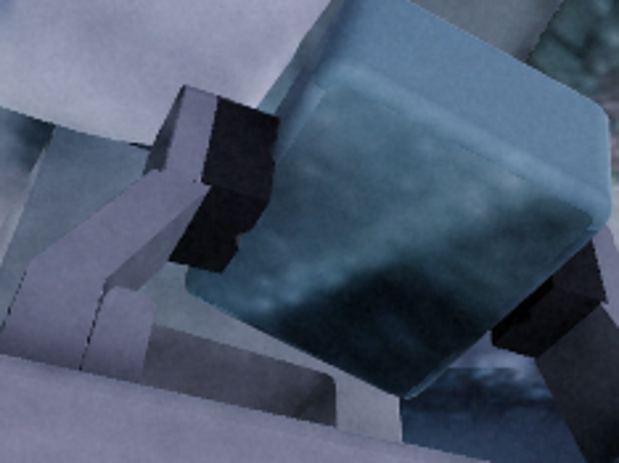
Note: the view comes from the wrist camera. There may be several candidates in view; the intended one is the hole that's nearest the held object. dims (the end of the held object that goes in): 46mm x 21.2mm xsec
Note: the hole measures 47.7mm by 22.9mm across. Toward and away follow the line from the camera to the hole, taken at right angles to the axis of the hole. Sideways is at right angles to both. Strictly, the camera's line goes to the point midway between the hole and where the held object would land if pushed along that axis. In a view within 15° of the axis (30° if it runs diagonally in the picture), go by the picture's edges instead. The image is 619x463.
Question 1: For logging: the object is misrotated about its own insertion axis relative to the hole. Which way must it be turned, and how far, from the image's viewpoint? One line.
counterclockwise 13 degrees
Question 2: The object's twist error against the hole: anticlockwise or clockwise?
The twist error is clockwise.
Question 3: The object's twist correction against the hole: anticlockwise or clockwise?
The twist correction is anticlockwise.
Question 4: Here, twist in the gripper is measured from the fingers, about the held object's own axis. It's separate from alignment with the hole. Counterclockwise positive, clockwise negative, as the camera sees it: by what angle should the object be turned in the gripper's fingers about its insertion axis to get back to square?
13°
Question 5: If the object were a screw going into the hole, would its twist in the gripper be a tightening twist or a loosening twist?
It would be a tightening twist of 13 degrees.
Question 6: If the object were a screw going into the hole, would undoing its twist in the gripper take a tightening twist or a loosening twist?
It would take a loosening twist of 13 degrees.
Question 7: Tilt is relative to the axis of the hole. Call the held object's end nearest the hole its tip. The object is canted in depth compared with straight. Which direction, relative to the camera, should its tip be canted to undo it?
Toward the camera
